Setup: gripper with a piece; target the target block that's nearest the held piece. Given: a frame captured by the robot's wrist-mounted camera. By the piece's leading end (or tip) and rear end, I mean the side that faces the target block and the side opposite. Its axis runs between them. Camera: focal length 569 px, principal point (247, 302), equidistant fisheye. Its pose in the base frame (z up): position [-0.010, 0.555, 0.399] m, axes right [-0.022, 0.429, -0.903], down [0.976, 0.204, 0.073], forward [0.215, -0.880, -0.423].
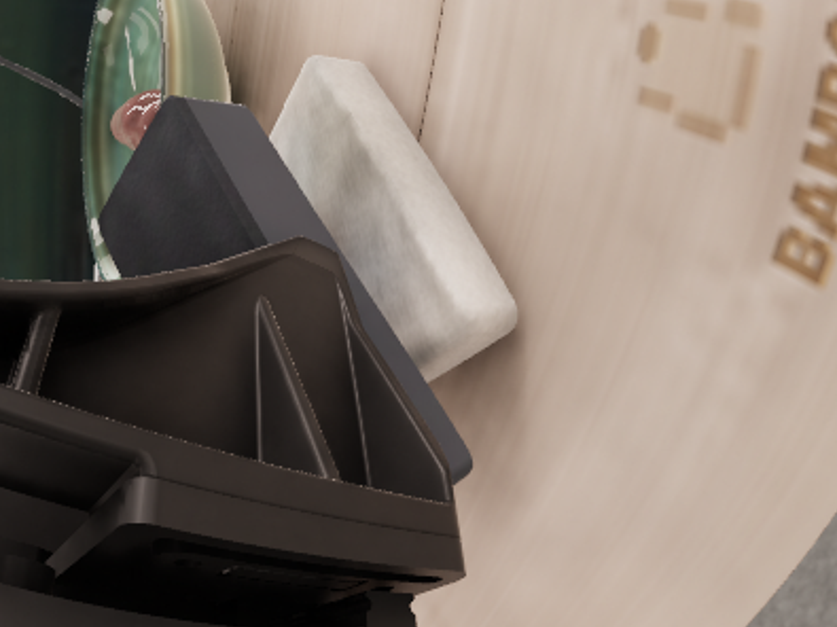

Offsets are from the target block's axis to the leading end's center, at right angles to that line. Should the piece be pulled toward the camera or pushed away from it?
pushed
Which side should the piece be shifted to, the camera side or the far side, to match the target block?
The far side, 6.5 mm.
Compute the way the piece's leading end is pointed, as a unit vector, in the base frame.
[0.01, -0.28, -0.96]
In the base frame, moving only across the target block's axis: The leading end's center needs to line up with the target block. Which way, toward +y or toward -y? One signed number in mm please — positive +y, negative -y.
-10.7
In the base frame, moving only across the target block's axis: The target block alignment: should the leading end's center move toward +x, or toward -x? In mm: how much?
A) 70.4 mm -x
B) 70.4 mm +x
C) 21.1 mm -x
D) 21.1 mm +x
C
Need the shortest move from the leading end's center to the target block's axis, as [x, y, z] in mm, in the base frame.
[-21.1, -10.7, 0.0]
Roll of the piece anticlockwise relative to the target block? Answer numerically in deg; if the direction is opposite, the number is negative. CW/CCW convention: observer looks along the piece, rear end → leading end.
0
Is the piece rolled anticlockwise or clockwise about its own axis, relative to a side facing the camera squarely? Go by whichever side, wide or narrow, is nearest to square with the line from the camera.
Anticlockwise
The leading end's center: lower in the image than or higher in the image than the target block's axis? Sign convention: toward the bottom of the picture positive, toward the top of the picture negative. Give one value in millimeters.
22.7
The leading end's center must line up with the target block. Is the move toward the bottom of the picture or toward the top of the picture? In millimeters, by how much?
Up, 22.7 mm
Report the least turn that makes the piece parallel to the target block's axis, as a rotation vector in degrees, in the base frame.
[16, 1, 0]
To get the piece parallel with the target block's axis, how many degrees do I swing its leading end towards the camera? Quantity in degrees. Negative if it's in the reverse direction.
16
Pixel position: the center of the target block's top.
(326, 235)
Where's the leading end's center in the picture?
(287, 315)
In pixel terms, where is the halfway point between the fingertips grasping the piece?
(262, 305)
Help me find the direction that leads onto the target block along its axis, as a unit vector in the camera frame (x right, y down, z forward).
[0.90, -0.07, 0.42]
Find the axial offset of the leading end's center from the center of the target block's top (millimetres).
18.8 mm
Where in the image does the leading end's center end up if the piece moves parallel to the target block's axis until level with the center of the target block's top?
(343, 310)
